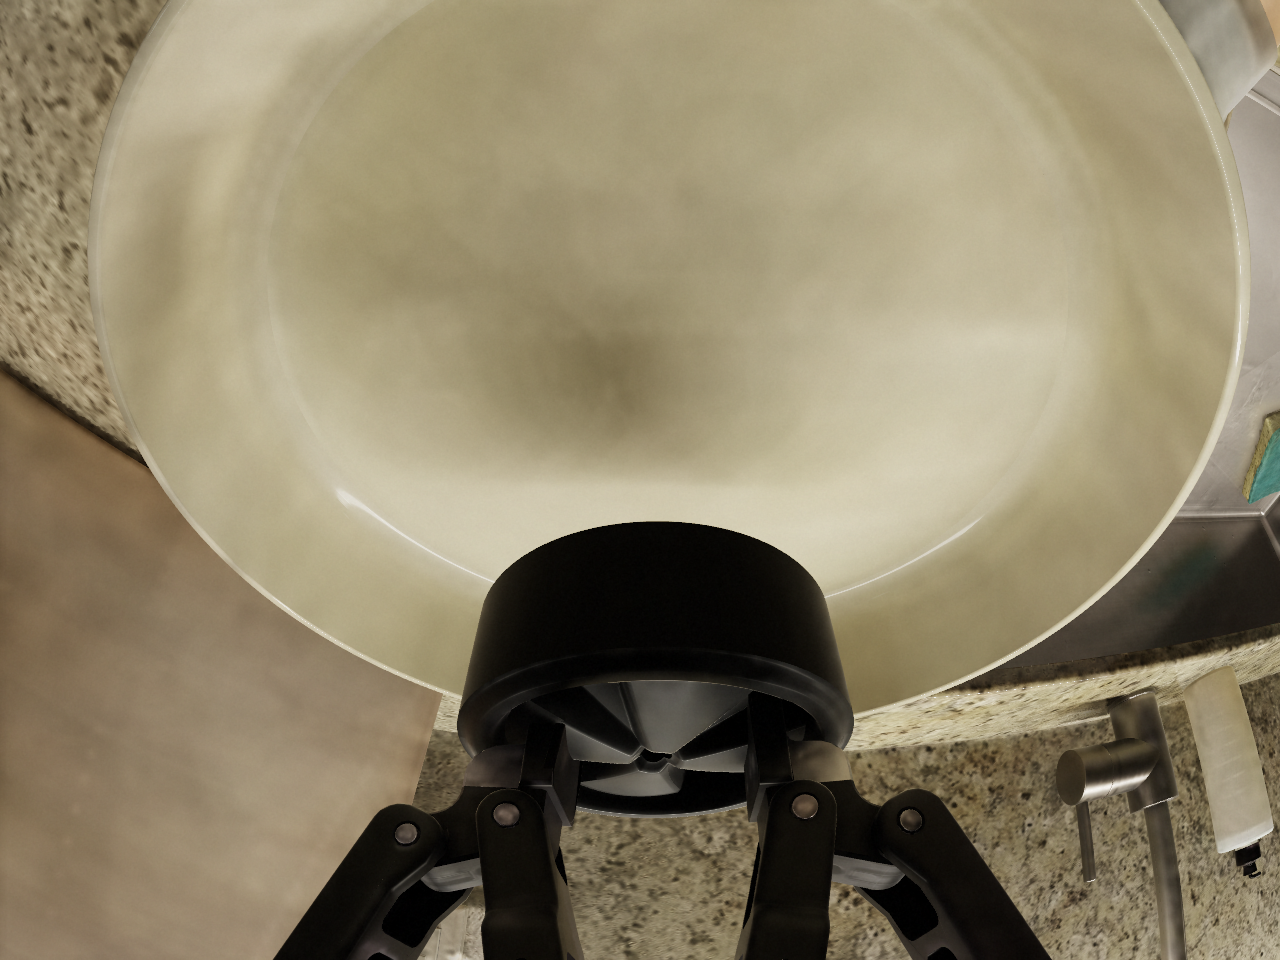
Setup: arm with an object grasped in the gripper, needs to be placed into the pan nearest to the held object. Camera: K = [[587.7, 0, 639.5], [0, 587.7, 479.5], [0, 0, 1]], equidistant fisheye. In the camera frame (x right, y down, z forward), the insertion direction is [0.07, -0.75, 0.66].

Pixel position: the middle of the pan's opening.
(648, 554)
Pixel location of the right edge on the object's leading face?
(822, 646)
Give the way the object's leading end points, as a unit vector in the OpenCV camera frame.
[0.01, -0.63, 0.77]
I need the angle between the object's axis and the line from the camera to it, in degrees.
56
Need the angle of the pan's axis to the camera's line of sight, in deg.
56
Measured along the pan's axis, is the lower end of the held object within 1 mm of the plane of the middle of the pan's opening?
No
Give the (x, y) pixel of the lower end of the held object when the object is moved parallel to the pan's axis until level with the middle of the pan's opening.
(658, 594)
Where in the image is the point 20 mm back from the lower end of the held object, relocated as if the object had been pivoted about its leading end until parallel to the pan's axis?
(649, 725)
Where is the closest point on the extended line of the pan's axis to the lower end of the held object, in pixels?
(644, 612)
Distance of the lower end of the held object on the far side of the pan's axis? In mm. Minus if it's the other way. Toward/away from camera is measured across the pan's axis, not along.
18.0
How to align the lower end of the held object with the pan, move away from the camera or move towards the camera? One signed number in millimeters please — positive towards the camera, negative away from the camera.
18.0
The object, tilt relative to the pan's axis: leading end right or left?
Left
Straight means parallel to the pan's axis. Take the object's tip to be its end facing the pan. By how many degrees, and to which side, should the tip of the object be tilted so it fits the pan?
3° to the right
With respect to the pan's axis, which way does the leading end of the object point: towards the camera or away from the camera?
Away
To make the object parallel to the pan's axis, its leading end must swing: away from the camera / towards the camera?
Towards
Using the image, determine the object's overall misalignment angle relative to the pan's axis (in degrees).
10
